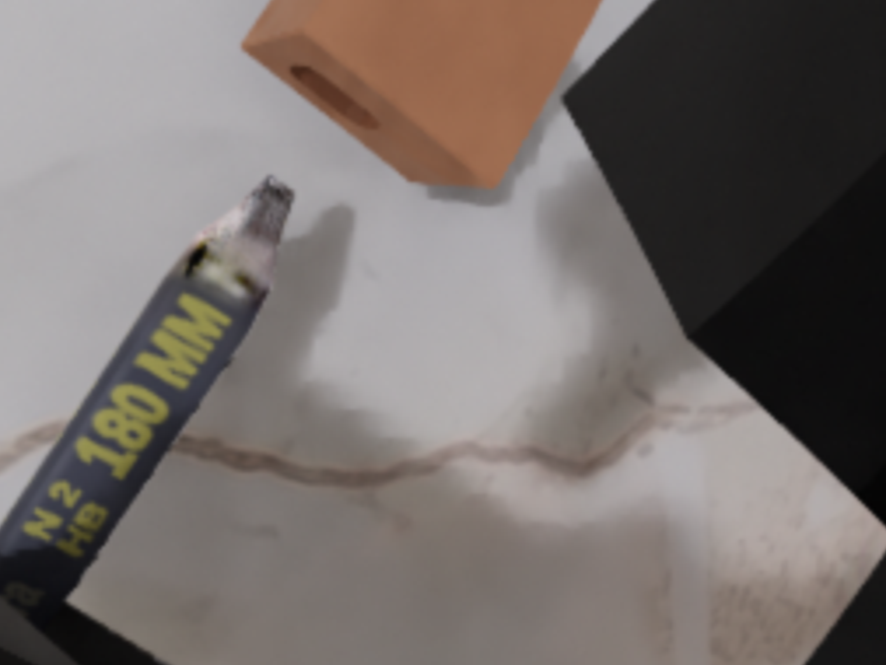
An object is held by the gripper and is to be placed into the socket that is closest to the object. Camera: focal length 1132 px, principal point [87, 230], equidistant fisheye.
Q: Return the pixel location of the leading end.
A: [282, 183]

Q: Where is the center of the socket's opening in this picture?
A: [334, 97]

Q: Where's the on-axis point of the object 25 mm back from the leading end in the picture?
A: [180, 340]

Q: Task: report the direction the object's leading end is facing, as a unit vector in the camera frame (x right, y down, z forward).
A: [0.55, -0.84, 0.02]

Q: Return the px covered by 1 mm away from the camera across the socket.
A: 2.0

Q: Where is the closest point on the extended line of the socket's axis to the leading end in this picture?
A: [280, 181]

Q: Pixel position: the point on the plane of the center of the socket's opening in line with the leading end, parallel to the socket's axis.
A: [337, 99]

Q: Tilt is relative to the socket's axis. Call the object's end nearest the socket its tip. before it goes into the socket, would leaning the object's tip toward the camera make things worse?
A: yes
